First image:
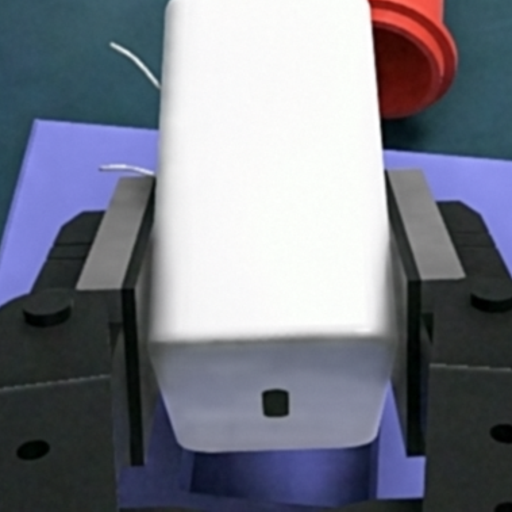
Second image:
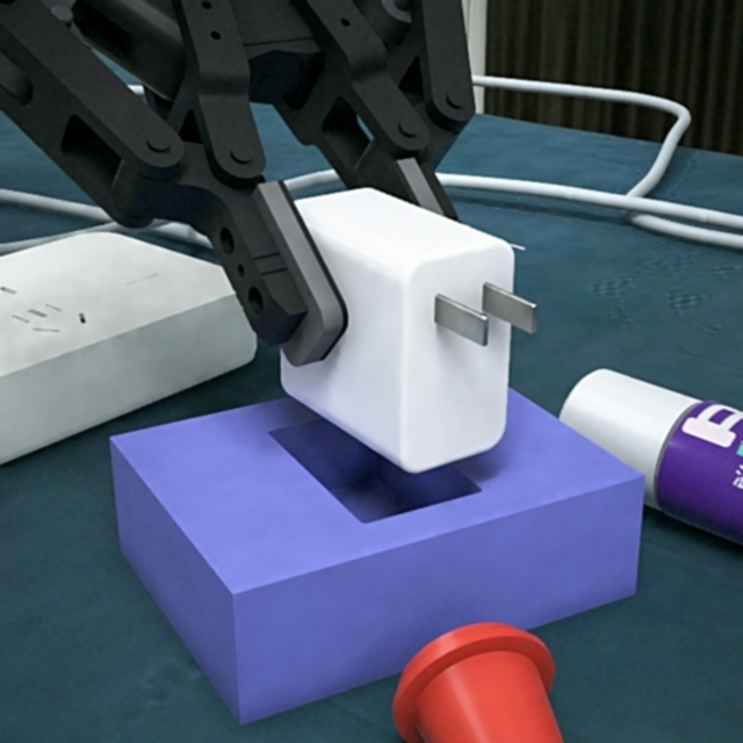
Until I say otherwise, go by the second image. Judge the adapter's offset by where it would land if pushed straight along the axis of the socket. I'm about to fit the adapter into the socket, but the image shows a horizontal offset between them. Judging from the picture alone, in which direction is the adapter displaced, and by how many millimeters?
Right, 5 mm.

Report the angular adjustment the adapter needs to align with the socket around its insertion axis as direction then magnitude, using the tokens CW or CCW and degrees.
CW 7

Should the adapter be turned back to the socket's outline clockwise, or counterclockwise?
clockwise

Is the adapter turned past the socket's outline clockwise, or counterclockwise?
counterclockwise

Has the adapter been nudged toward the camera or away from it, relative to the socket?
Toward it

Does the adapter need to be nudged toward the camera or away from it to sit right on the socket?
Away from it
